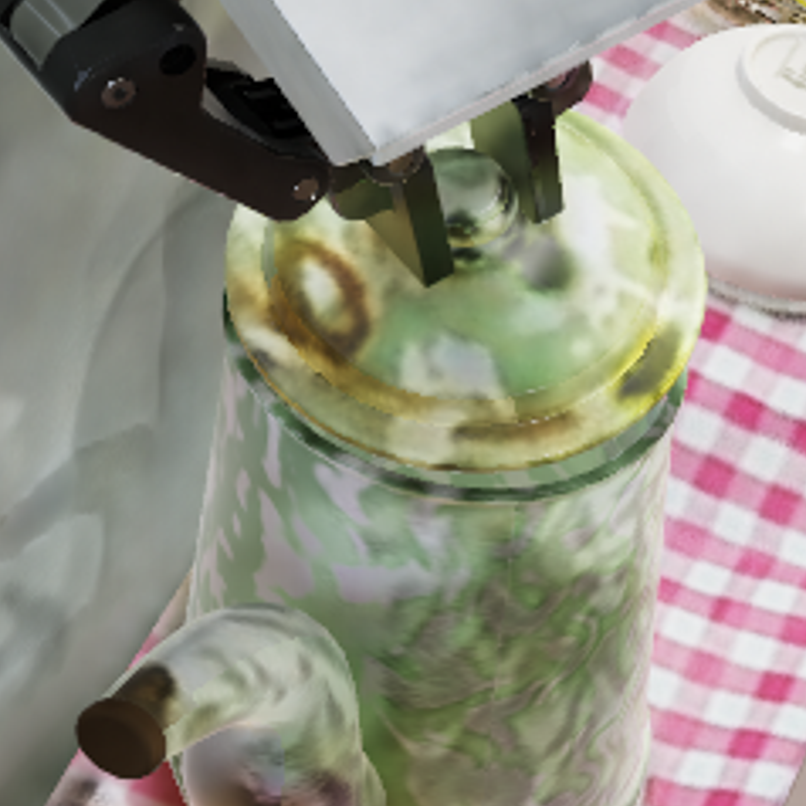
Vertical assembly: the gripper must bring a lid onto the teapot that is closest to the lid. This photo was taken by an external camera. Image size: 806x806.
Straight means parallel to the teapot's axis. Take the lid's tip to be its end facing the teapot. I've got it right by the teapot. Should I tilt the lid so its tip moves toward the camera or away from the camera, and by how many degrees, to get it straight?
Tip toward the camera, 11°
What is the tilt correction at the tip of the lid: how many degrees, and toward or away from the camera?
11° toward the camera
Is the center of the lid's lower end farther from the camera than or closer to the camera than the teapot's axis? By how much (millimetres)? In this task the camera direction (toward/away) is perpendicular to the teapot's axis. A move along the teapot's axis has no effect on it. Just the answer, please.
0.2 mm closer
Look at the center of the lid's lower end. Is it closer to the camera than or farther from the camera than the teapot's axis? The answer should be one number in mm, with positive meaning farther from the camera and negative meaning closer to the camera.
-0.2
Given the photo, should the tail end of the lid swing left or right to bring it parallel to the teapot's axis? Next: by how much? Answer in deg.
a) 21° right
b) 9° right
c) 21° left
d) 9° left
b
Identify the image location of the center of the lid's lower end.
(472, 277)
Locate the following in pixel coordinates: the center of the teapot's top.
(465, 325)
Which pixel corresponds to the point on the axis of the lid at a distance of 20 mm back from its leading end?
(463, 222)
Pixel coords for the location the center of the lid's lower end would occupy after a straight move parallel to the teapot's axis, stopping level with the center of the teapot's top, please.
(466, 326)
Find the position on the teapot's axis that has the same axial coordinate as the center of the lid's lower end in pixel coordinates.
(471, 276)
